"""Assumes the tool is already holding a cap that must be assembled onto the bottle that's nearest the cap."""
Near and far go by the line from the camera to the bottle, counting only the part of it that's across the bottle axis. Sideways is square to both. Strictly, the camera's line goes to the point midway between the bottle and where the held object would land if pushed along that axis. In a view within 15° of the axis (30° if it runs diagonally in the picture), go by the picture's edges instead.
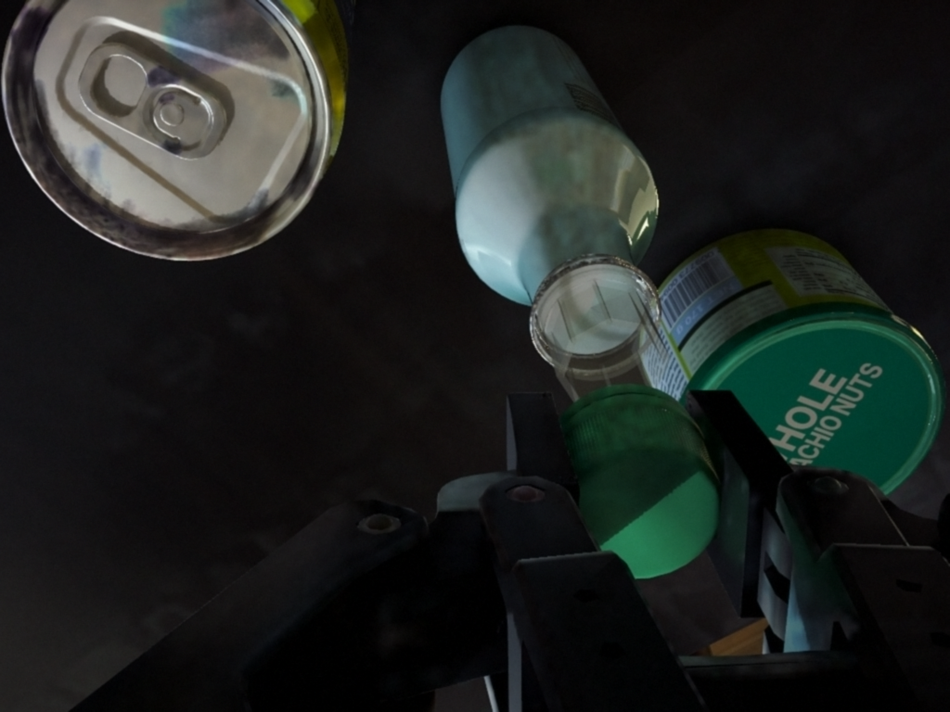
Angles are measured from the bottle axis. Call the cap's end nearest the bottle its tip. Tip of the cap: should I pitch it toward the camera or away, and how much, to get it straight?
Toward, 6°
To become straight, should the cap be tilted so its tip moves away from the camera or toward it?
It should be tilted so its tip moves toward the camera.
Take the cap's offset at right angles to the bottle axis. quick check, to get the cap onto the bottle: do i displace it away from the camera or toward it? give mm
toward the camera, 1.9 mm
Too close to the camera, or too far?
Too far.
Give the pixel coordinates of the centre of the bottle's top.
(613, 367)
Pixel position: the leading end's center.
(622, 448)
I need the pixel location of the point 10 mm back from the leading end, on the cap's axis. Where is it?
(632, 482)
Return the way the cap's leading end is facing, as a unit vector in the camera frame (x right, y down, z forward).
[-0.03, -0.45, 0.89]
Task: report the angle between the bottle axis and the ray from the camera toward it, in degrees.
35
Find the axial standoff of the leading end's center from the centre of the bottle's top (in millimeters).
20.6
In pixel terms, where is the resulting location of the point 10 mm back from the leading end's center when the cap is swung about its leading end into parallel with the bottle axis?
(635, 487)
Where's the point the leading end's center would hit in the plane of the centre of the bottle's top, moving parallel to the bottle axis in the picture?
(599, 381)
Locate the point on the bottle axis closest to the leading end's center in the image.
(638, 433)
